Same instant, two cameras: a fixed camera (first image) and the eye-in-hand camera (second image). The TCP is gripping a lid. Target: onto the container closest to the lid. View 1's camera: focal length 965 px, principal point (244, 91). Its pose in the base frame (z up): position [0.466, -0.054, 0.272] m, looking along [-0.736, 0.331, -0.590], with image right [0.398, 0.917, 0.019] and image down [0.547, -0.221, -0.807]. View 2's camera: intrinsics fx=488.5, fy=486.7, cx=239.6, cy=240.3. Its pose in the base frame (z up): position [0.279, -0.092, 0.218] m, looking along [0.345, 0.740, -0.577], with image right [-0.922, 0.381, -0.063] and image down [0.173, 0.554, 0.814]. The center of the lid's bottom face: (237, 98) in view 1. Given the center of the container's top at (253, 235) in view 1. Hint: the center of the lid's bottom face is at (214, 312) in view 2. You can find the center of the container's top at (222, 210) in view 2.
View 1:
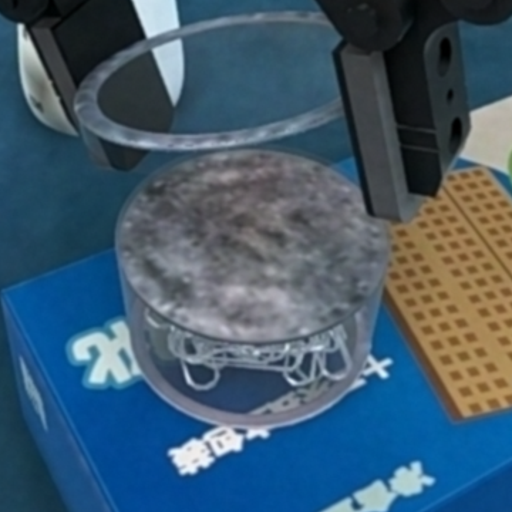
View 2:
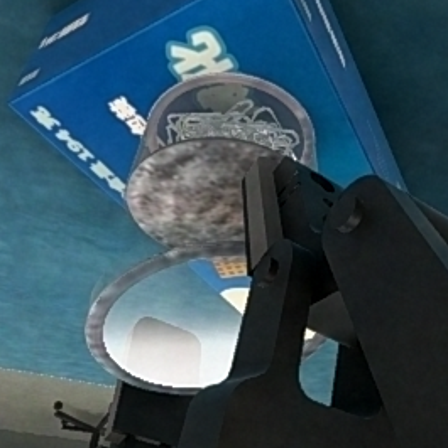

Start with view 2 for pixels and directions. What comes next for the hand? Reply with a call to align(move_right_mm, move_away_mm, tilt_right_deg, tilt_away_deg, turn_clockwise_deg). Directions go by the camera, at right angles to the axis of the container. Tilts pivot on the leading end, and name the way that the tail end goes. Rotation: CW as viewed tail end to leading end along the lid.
align(-0.6, 3.9, -11, 11, 0)
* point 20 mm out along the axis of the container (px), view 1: (255, 163)
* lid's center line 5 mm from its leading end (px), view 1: (233, 74)
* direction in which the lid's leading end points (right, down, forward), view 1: [0.15, 0.90, 0.40]
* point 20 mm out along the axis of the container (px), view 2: (216, 267)
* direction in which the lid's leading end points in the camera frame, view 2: [-0.15, -0.70, 0.70]
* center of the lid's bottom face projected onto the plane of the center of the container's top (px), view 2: (225, 202)
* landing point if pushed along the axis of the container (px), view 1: (235, 231)
